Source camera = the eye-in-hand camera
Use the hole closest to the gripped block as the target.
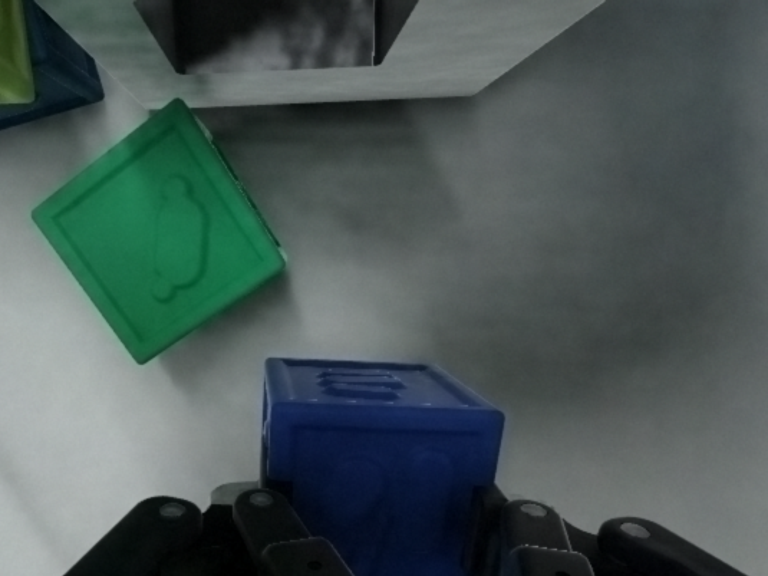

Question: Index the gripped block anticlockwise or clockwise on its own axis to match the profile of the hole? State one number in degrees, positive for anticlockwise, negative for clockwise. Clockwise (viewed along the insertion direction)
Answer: 3
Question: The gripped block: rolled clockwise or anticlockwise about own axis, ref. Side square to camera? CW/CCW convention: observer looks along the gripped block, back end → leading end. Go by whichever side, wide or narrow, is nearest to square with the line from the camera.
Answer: Clockwise
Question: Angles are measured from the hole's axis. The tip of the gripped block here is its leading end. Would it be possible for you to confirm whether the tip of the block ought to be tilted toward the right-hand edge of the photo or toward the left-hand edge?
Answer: It ought to be tilted toward the left-hand edge.
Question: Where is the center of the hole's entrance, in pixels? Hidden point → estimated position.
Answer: (278, 38)
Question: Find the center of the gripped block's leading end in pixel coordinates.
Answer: (368, 379)
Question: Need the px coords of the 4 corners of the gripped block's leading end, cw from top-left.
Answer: (264, 355), (437, 362), (509, 412), (271, 403)
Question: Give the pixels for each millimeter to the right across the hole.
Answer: 4.4
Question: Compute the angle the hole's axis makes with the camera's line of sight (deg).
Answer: 75
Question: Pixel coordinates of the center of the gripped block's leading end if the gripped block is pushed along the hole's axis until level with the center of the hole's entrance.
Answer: (374, 35)
